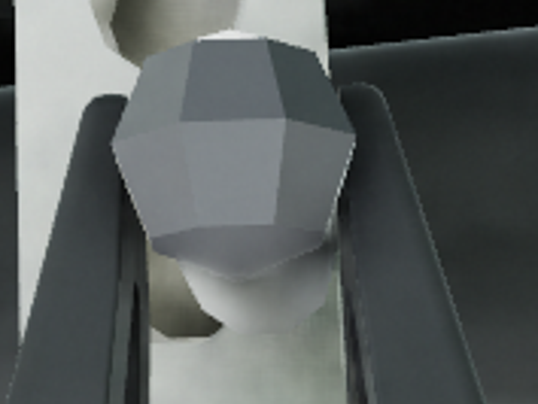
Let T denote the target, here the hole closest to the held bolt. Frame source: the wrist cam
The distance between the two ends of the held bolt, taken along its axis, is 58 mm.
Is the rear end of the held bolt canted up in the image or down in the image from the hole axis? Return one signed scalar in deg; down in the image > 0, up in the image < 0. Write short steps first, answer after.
Leading end at [261, 262]
50 mm back along its center line: [236, 147]
If it were straight, that would be at [231, 253]
The difference has a component of 105.8 px up in the image
At about 13.25 px/mm, that's 105.8 / 13.25 = 8.0 mm
Its rear end leans asin(8.0 / 50) = 9° that way, so its leading end points down in the image
So: -9
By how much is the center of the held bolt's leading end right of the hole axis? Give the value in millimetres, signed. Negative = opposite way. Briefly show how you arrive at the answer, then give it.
Leading end at [261, 262], hole at [175, 265]
Gap along the axis ≈ 5.9 mm
Pushed straight in, it lands at [263, 262]
Its miss has a component of 87.9 px right
Scale that way ≈ 8.98 px/mm
Offset = 87.9 / 8.98 = 9.8 mm
So: +9.8
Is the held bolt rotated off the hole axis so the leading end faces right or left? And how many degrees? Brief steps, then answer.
Leading end at [261, 262]
50 mm back along its center line: [236, 147]
If it were straight, that would be at [231, 253]
The difference has a component of 5.0 px right
At about 13.12 px/mm, that's 5.0 / 13.12 = 0.4 mm
Its rear end leans asin(0.4 / 50) = 0° that way
So: 0°
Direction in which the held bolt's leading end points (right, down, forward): [0.07, 0.35, 0.94]
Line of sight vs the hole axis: 6°
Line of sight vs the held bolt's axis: 10°
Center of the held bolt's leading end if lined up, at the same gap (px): [170, 264]
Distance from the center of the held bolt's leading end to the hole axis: 9.8 mm
